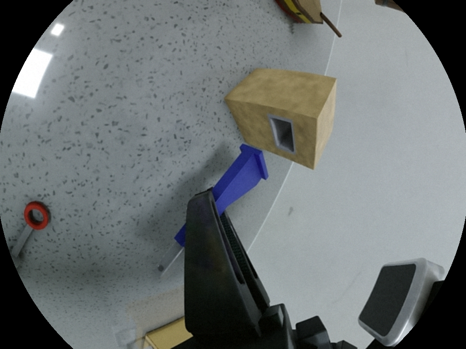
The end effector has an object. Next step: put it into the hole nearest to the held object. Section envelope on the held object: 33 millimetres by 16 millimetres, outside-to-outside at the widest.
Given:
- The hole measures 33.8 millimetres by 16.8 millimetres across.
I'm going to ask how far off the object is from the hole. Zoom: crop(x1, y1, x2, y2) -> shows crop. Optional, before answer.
crop(130, 90, 370, 330)
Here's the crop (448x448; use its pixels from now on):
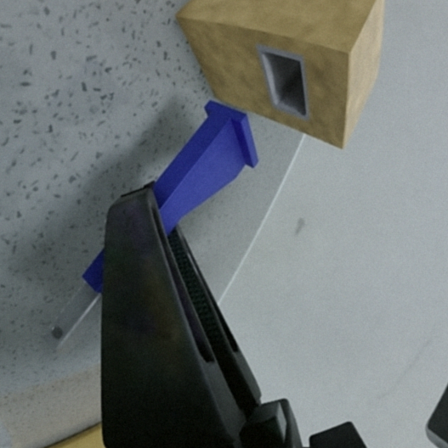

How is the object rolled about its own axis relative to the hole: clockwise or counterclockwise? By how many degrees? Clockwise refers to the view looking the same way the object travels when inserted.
Clockwise, 2 deg

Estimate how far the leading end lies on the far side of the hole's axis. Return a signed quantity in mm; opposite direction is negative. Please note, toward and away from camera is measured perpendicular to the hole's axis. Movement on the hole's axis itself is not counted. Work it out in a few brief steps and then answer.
Leading end at (237,133), hole at (285,85)
Gap along the axis ≈ 28.5 mm
Pushed straight in, it lands at (273,82)
Its miss has a component of 4.6 px farther from the camera
Scale that way ≈ 1.29 px/mm
Offset = 4.6 / 1.29 = 3.6 mm
Final answer: 3.6

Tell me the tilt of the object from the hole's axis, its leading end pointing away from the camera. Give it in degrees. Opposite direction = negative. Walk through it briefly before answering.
If it were straight, the object would be seen about 69° from end-on
It's seen about 66° from end-on
Its back end leans 69 - 66 = 3° closer to the camera, so its leading end points farther from the camera
Final answer: 3
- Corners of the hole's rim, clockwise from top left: (260,50), (300,61), (306,116), (274,104)
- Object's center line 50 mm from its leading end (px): (156,240)
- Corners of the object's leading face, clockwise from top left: (209,99), (247,113), (259,163), (229,148)
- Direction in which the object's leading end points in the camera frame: [0.60, -0.76, 0.26]
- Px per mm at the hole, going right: 2.4
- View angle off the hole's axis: 57 deg
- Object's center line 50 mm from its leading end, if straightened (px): (158,241)
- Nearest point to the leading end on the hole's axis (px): (249,138)
